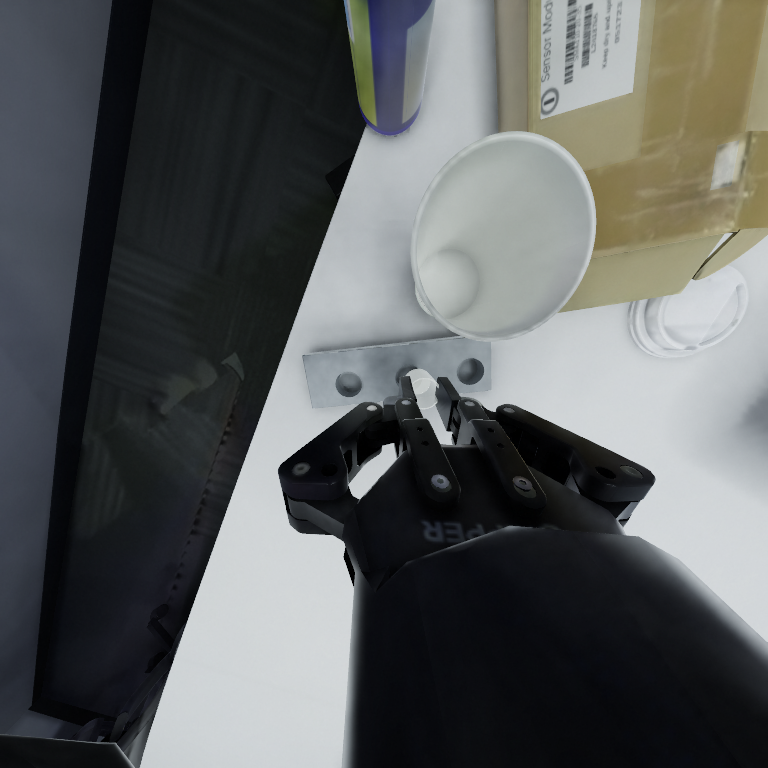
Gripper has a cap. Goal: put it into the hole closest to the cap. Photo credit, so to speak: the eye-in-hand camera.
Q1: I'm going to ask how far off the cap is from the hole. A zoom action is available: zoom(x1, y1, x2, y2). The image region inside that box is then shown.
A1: zoom(370, 340, 470, 440)
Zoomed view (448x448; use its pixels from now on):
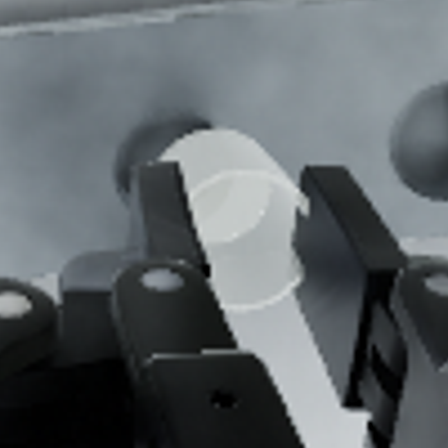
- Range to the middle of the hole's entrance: 22.0 cm
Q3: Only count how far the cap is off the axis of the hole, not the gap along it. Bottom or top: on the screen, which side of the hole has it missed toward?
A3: top
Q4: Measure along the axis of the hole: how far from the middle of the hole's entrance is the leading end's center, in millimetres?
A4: Can't tell exactly when looking along the axis: probably 8 to 31 mm. A side view would help.
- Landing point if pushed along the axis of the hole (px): (197, 158)
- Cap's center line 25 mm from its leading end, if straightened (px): (231, 223)
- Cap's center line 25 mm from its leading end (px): (237, 234)
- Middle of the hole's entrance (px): (174, 171)
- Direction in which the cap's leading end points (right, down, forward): [-0.02, -0.30, 0.95]
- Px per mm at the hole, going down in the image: 4.7
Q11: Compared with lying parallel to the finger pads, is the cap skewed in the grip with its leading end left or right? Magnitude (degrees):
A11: Right, 0.1°
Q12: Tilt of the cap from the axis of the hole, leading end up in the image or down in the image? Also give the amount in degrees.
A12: Up, 4.0°
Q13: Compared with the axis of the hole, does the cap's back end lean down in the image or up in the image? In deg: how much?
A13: Down, 4.0°
